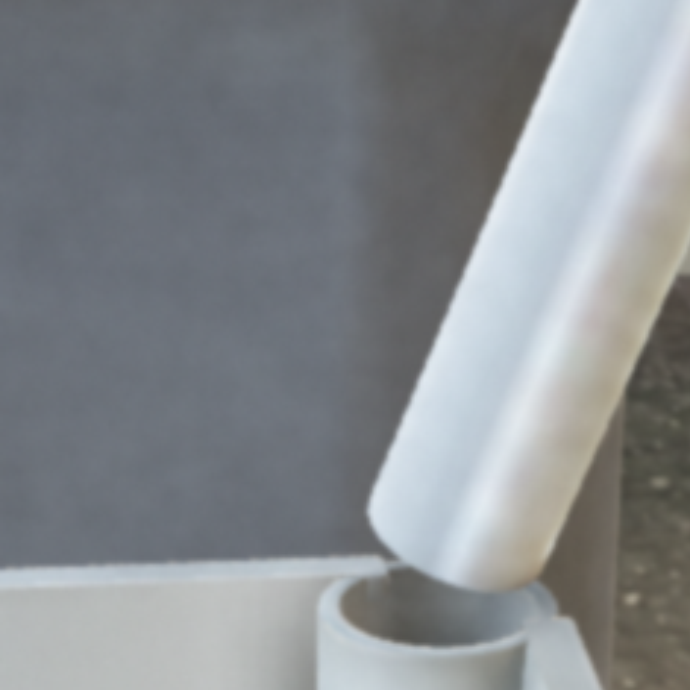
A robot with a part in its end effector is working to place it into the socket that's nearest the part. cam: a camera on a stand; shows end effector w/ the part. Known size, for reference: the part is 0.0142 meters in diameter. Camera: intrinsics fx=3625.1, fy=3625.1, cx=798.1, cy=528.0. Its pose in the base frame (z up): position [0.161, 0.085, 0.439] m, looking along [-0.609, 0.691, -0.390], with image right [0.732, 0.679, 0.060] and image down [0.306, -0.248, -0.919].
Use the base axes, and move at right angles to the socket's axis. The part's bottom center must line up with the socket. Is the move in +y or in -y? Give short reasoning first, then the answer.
Move right ≈ -1.1 mm, along [0.68, 0.74, 0.00]
Move away from the camera ≈ -4.0 mm, along [-0.74, 0.68, 0.00]
y: -1.1 × 0.74 + -4.0 × 0.68 = -3.5 mm
Answer: -y

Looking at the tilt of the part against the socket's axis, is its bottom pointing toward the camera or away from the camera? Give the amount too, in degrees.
8° away

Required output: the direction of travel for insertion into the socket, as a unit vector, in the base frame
[0.00, 0.00, -1.00]

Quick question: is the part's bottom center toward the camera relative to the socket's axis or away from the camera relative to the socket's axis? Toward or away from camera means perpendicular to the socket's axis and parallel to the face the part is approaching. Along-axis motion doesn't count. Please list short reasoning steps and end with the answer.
Bottom at (454, 538), socket at (439, 604)
Gap along the axis ≈ 3.8 mm
Pushed straight in, it lands at (453, 583)
Its miss has a component of 21.4 px away from the camera
Scale that way ≈ 5.33 px/mm
Offset = 21.4 / 5.33 = 4.0 mm
Answer: Away

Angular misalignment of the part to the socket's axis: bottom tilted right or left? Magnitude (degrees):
19° left

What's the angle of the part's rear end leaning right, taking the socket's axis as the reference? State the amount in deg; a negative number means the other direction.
19

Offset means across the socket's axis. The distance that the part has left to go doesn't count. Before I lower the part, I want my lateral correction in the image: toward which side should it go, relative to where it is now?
The left.

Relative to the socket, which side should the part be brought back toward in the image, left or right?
Left

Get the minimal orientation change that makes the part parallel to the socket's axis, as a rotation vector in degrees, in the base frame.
[9, -19, 0]

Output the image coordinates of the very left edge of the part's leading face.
(366, 510)

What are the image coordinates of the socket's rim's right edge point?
(538, 607)

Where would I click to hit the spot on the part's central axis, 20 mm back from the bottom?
(547, 323)

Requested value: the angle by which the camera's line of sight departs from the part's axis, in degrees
61

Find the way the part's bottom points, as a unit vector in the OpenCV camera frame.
[-0.39, 0.80, 0.45]

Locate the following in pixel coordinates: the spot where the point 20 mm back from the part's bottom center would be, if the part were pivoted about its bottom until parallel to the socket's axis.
(460, 293)

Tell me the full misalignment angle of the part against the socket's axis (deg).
21
